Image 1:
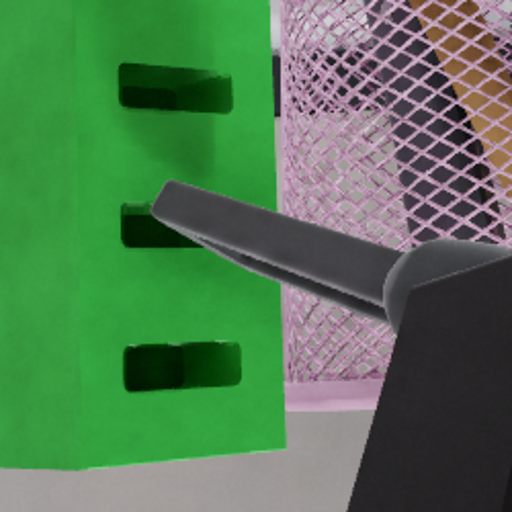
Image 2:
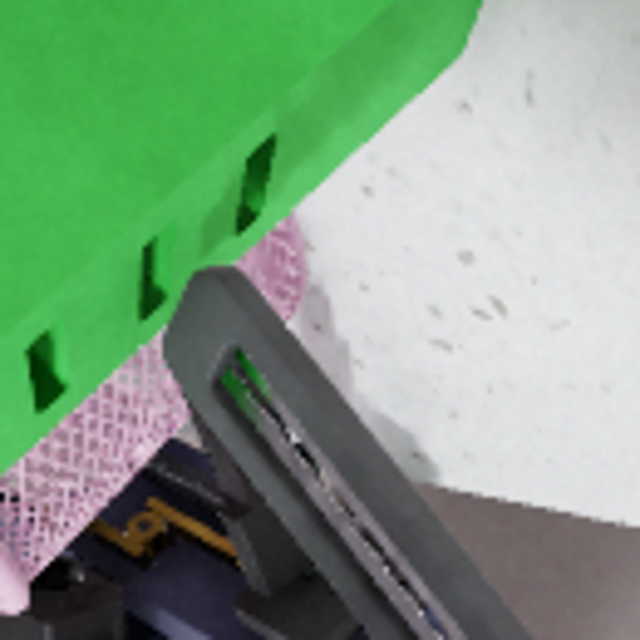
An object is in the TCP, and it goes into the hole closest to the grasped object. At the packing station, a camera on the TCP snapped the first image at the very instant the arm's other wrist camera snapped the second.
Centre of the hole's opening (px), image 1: [180, 225]
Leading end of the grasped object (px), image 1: [199, 221]
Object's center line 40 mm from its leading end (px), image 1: [359, 279]
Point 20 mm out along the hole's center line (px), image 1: [269, 207]
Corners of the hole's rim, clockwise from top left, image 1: [120, 201], [236, 203], [237, 247], [121, 247]
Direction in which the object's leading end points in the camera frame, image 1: [-0.55, -0.07, 0.83]
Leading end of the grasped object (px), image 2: [189, 302]
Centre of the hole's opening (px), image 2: [156, 274]
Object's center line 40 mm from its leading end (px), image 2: [394, 566]
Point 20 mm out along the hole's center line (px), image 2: [287, 389]
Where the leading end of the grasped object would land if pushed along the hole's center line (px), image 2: [156, 273]
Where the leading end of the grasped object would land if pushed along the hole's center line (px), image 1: [179, 225]

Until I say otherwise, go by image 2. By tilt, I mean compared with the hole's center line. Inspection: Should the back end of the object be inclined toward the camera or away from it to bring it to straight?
The back end should be inclined 12.6° away from the camera.

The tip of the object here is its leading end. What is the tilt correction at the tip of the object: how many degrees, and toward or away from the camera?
12.6° toward the camera

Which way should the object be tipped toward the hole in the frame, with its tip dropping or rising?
dropping

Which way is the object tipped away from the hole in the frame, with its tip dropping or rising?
rising

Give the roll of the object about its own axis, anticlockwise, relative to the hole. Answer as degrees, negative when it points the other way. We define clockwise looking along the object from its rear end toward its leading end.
-26.7

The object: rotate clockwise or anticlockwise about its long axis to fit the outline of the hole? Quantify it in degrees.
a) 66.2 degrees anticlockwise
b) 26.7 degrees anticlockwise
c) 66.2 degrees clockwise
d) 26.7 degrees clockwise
b
